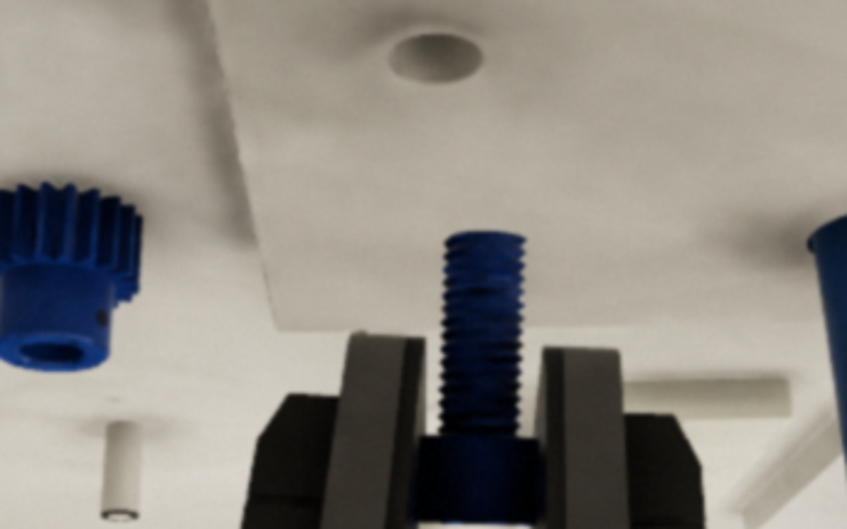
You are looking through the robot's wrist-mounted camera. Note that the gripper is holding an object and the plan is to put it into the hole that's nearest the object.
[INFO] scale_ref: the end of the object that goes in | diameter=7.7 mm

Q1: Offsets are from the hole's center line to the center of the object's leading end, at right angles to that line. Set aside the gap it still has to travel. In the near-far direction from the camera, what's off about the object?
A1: It's too far from the camera.

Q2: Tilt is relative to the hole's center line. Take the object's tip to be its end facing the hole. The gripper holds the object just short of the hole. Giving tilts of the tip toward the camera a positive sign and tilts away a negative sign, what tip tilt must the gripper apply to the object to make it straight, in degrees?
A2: -13°

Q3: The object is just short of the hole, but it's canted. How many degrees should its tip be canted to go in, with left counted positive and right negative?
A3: +4°

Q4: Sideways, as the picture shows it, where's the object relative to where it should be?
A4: Too far right

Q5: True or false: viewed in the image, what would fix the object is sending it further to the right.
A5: False

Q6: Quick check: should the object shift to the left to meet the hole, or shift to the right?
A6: It should shift to the left.
